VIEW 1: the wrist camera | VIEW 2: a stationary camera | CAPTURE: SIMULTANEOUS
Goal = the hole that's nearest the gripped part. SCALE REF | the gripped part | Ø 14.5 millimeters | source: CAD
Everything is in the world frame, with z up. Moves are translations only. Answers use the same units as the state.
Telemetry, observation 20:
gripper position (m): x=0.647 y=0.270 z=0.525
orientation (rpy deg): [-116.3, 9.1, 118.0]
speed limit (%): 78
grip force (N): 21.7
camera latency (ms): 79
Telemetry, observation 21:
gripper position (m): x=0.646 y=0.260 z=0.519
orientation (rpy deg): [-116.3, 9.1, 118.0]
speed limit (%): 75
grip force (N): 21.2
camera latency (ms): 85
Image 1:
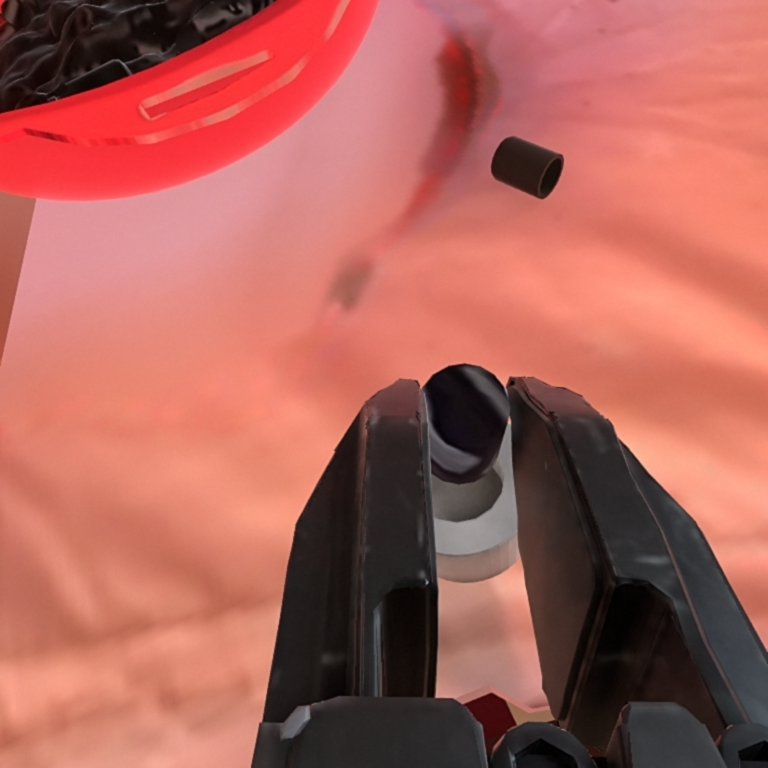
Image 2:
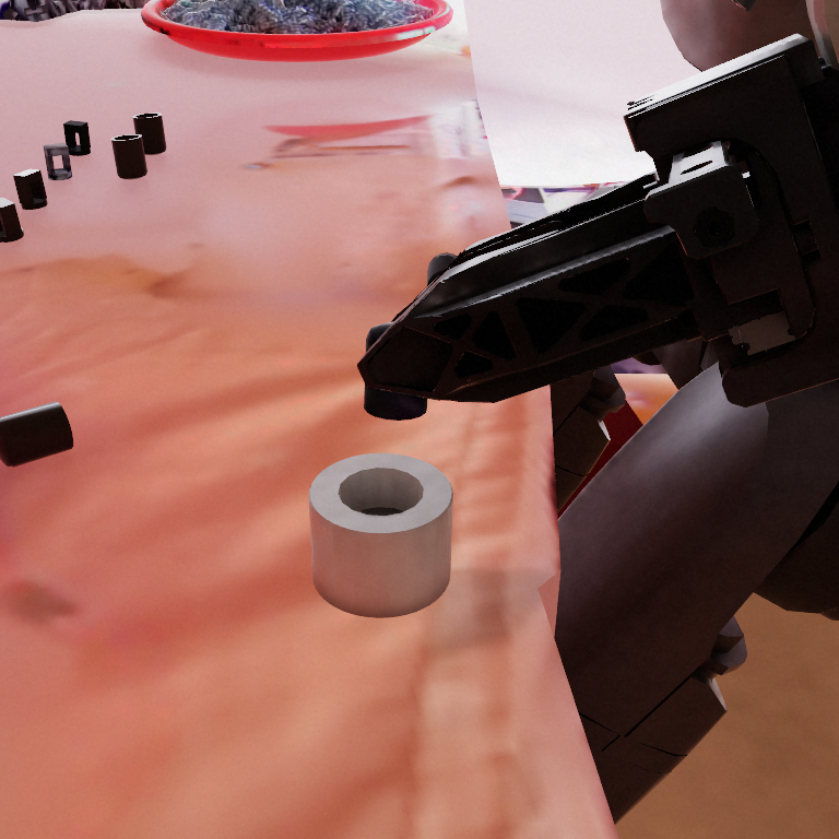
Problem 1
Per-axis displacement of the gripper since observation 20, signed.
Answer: x=-0.001 y=-0.010 z=-0.006

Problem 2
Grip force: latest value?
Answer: 21.2 N

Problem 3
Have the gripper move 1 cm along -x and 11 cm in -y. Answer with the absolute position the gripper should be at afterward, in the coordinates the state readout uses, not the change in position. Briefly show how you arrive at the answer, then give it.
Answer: Now at x=0.646 y=0.260 z=0.519
Move by x=-0.010 y=-0.110 z=0.000
x: 0.646 - 0.010 = 0.636
y: 0.260 - 0.110 = 0.150
z: 0.519 + 0.000 = 0.519
So: x=0.636 y=0.150 z=0.519
